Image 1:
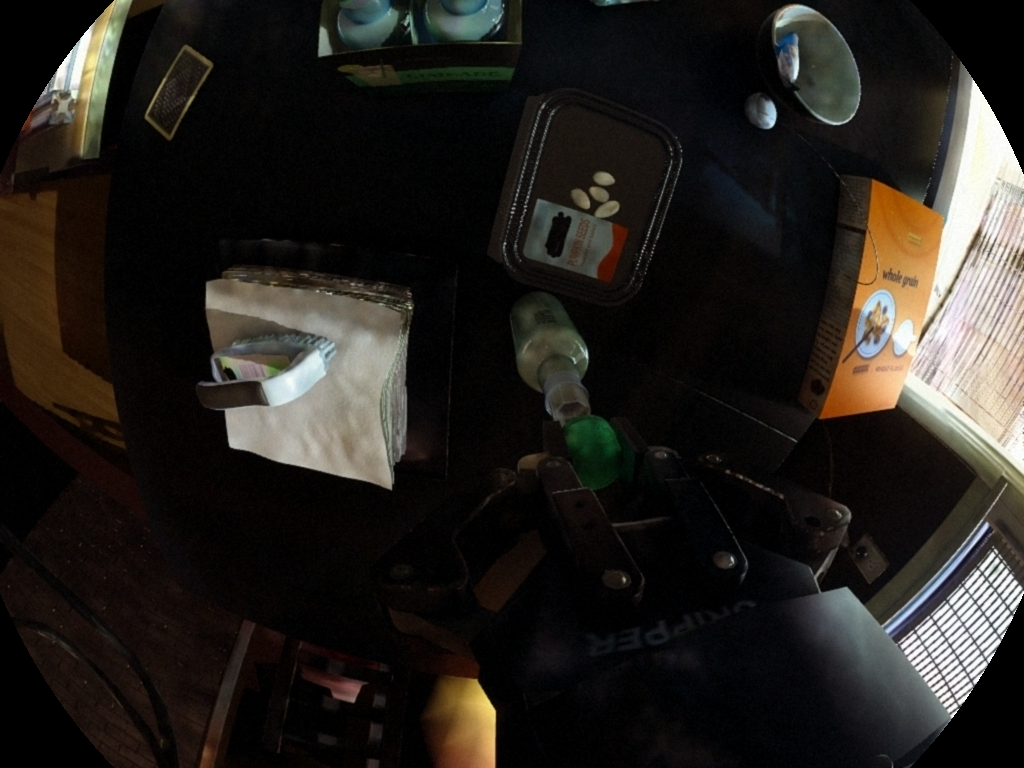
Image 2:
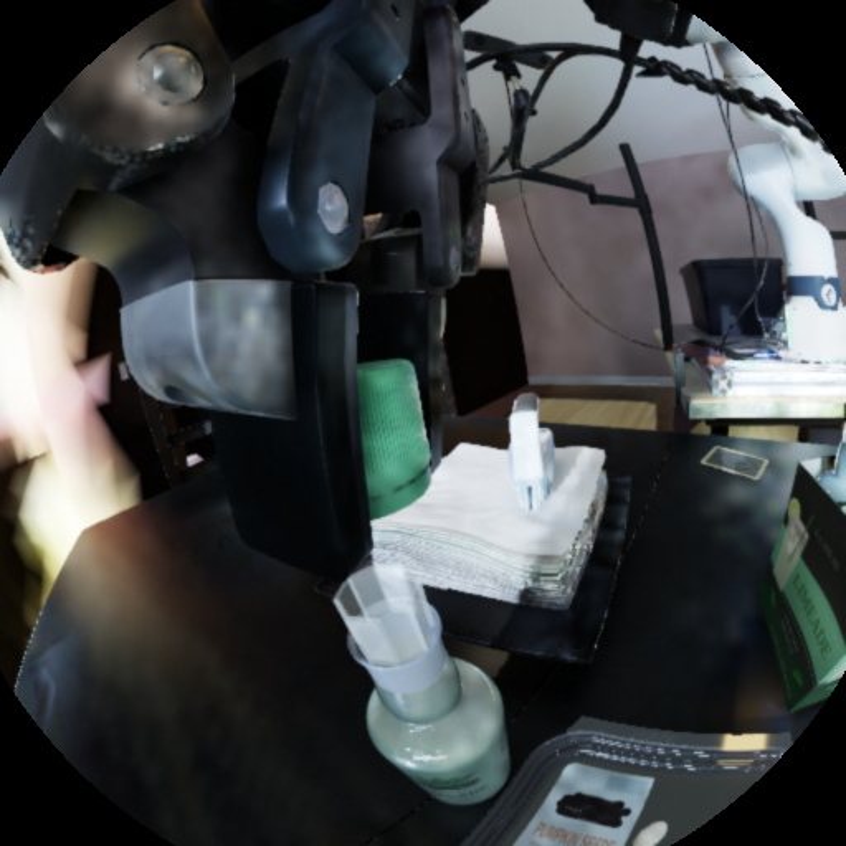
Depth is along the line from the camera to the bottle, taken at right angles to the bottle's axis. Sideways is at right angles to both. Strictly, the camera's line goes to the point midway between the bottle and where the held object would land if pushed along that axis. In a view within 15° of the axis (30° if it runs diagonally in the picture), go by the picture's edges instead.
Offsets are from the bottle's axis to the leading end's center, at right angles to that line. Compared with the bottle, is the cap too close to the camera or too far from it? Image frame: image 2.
Too close

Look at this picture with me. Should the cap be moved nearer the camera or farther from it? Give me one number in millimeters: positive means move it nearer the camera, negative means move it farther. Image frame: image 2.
-4.2 mm

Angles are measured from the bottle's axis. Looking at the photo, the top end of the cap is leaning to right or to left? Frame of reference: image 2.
right

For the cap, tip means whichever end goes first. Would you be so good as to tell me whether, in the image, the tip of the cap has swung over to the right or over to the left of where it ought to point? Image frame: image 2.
It has swung 3° over to the left.

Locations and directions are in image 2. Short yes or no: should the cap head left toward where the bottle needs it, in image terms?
Yes

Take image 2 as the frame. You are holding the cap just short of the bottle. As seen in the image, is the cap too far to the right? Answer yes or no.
Yes

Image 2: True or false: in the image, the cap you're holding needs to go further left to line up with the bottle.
True
